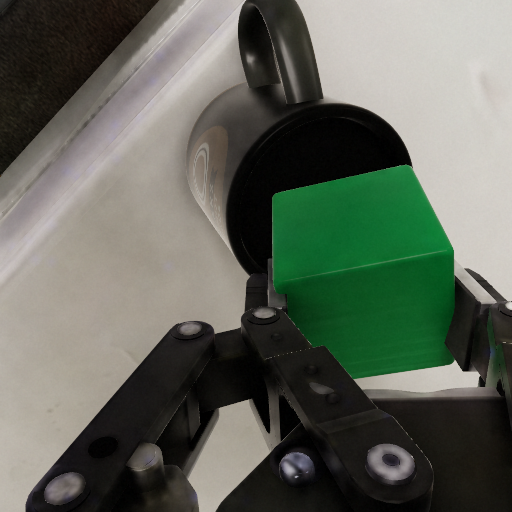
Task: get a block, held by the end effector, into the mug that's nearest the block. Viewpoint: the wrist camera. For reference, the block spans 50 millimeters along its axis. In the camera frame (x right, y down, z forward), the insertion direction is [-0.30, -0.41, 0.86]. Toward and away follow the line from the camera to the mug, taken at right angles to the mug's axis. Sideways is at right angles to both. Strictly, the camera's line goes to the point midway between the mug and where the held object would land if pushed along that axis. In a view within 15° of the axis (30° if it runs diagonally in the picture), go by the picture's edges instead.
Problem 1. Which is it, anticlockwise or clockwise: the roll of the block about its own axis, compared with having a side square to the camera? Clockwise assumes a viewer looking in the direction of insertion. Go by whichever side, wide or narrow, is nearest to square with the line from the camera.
clockwise
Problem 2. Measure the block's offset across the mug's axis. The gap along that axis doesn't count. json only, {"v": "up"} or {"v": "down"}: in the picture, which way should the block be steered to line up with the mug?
{"v": "up"}
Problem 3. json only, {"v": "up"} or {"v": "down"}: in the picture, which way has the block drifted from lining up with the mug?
{"v": "down"}
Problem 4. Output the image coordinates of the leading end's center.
(348, 232)
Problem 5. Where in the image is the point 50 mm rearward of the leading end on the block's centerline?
(371, 328)
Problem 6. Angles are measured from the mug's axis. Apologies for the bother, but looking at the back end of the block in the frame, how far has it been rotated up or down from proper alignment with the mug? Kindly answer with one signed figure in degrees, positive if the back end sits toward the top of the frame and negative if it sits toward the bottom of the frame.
-21.3°
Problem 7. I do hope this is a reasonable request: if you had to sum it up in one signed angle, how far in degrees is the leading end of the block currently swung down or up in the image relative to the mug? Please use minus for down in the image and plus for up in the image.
+21.3°
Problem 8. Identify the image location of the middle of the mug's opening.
(327, 211)
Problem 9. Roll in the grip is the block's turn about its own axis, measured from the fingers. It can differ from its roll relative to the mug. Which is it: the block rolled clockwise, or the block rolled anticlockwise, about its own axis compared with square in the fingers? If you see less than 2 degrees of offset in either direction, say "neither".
anticlockwise
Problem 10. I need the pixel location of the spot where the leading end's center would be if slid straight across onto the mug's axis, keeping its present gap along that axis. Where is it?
(351, 230)
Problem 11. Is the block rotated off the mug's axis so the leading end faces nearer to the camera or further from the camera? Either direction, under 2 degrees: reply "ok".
further
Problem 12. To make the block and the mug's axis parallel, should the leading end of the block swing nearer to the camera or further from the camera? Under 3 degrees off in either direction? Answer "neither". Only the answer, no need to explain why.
nearer
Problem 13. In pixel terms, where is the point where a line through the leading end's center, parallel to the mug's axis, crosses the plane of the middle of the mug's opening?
(324, 213)
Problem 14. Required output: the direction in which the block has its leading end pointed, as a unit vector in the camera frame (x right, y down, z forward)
[0.02, -0.62, 0.79]
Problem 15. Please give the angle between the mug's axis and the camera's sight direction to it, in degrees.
32.7 degrees
